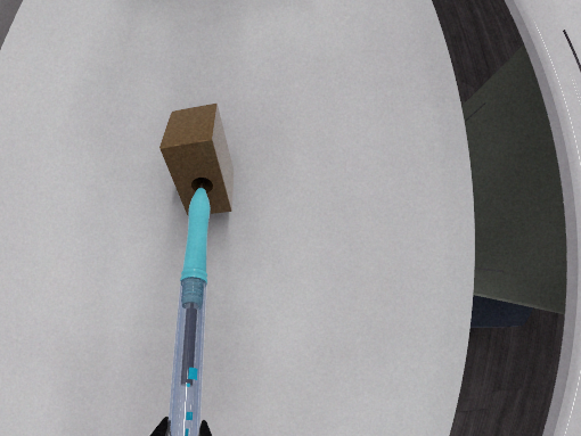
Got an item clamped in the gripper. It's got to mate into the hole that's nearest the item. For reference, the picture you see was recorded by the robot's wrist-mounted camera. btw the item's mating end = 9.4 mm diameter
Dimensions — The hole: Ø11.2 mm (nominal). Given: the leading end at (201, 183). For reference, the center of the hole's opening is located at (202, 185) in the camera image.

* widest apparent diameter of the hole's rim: 22 px
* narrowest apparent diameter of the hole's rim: 16 px
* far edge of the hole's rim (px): (201, 193)
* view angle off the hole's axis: 42°
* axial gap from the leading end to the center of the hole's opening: 9.5 mm
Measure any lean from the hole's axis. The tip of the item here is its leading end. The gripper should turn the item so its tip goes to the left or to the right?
So the tip goes to the right.
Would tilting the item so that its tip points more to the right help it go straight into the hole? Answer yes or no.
yes
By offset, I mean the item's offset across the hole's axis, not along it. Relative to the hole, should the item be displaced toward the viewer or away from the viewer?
Away from the viewer
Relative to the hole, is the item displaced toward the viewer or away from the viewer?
Toward the viewer
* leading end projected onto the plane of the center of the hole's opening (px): (203, 171)
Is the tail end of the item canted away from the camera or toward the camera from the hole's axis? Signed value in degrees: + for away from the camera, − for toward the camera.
1
